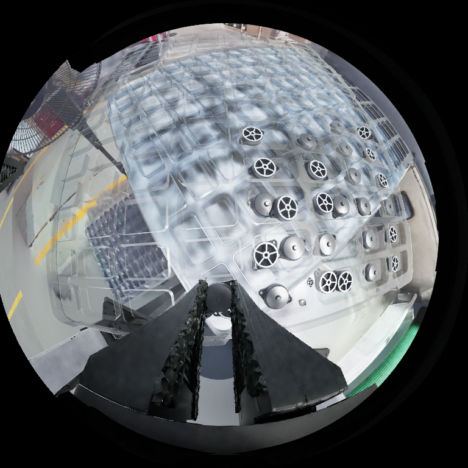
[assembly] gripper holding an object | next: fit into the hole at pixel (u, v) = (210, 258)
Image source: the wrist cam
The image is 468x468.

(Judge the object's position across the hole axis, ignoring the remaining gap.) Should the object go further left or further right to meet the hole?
left
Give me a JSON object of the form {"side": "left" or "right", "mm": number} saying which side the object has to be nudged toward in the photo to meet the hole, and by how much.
{"side": "left", "mm": 5.5}
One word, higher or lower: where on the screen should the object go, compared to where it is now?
higher
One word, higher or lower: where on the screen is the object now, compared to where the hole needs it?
lower
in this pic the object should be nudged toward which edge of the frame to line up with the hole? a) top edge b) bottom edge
a
